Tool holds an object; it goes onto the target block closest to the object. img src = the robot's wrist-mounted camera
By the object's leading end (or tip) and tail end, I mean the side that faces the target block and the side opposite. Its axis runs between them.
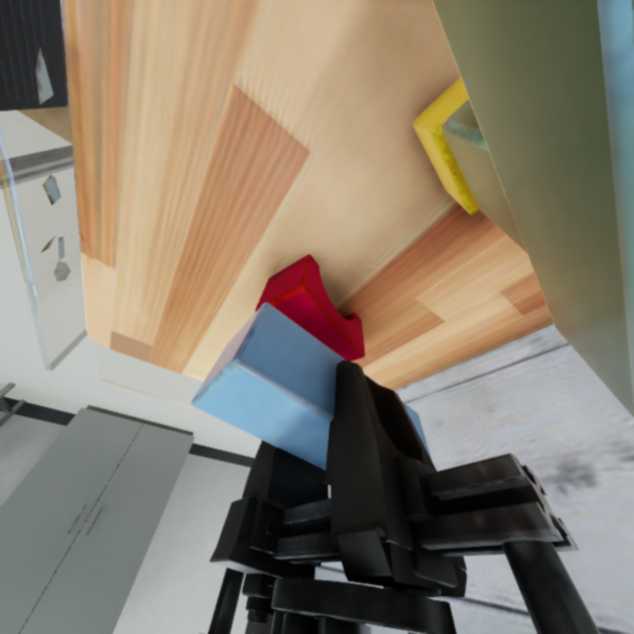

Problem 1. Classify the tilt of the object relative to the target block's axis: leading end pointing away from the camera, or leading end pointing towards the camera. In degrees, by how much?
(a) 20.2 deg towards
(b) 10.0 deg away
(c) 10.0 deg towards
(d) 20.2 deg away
b
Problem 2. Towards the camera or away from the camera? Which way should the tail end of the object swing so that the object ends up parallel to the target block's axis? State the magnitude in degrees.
10.0 deg away
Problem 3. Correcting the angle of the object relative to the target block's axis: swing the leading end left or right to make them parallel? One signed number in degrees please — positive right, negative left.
-1.4
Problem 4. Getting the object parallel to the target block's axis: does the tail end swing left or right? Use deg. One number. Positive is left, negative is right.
-1.4
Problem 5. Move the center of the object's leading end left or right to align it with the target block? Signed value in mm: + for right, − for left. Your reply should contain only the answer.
-9.3
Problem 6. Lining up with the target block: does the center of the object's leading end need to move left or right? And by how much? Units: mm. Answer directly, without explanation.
9.3 mm left
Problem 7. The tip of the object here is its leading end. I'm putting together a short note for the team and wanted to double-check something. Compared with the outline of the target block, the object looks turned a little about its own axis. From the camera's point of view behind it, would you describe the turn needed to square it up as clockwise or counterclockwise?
Clockwise
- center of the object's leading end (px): [330, 380]
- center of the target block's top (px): [314, 337]
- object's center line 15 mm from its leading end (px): [328, 411]
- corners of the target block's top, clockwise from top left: [252, 313], [303, 286], [366, 358], [321, 371]
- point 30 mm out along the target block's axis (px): [308, 391]
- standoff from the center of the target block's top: 24.4 mm
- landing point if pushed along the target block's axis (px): [331, 337]
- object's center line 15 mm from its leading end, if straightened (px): [328, 414]
